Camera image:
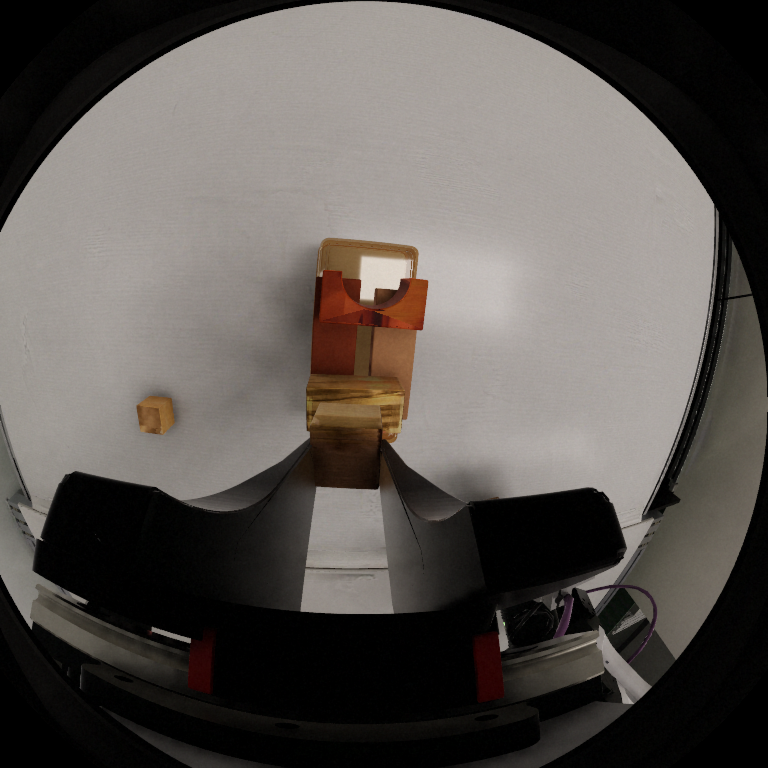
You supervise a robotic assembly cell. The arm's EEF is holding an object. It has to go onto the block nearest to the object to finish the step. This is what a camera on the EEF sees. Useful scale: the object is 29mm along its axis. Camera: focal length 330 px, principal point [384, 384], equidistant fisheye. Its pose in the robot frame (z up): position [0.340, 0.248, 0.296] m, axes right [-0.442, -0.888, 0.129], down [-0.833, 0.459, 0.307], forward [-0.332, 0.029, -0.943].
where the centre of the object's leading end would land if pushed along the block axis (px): [347, 403]
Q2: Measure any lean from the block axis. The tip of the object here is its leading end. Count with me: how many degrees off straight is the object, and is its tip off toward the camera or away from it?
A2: 3 degrees, away from the camera.
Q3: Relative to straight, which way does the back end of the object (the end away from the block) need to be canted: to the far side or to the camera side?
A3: Far side
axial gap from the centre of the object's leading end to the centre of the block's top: 0.0383 m
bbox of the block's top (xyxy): [305, 387, 405, 434]
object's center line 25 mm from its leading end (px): [345, 455]
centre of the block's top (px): [355, 411]
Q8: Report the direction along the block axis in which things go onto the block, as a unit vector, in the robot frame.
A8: [0.00, 0.00, -1.00]
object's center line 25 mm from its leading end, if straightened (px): [350, 457]
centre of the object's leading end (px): [348, 431]
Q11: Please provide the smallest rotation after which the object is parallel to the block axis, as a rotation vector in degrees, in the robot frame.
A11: [3, -5, 0]
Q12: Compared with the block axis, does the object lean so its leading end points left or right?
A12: right
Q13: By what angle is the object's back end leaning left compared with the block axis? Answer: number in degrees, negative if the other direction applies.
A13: 5
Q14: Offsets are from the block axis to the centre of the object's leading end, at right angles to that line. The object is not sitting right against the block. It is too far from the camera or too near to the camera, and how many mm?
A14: Too near to the camera, by 6.1 mm.
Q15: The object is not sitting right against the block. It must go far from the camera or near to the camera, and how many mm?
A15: Far from the camera, by 6.1 mm.
